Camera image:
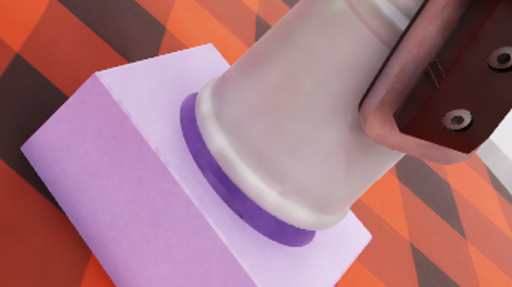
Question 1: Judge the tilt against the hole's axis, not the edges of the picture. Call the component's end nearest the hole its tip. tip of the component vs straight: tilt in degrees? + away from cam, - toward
+4°

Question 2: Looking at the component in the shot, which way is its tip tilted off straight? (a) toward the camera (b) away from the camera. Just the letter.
b

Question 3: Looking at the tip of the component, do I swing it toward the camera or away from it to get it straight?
Toward

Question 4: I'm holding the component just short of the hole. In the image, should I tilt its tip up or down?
Up

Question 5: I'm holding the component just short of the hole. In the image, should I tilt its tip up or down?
Up
